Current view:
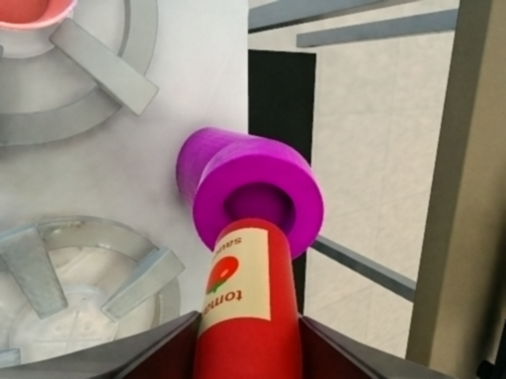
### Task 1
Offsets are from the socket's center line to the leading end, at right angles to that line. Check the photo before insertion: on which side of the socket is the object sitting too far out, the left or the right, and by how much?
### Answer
The left, 2.8 mm
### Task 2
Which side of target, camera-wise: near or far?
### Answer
Far.
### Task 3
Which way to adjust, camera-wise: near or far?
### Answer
Near.
